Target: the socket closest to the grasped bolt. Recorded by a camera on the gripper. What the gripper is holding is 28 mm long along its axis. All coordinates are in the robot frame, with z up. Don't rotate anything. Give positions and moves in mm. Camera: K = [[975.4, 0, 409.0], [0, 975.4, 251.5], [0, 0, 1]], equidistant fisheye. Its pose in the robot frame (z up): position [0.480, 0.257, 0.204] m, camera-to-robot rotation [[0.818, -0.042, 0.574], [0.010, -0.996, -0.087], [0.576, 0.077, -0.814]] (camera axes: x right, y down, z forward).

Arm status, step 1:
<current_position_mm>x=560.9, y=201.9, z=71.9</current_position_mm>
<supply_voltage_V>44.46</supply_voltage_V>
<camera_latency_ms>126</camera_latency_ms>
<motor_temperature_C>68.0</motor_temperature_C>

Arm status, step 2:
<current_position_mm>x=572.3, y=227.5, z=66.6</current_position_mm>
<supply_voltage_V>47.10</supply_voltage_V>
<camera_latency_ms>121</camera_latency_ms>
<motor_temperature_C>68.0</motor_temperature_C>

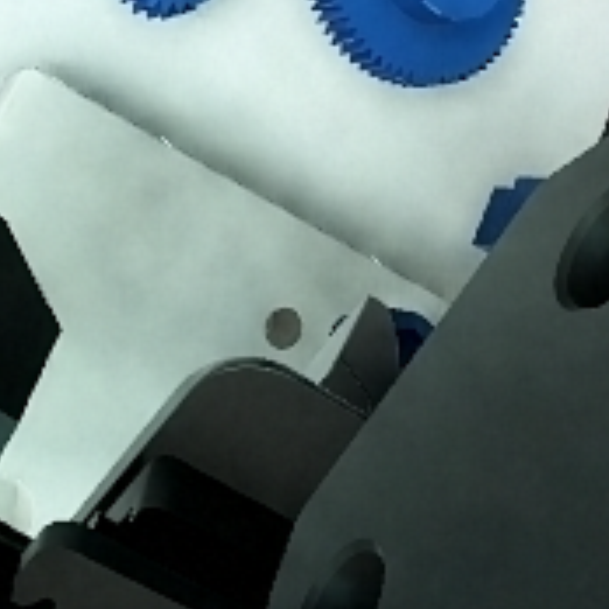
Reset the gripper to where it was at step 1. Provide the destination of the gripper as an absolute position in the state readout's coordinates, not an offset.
x=560.9, y=201.9, z=71.9
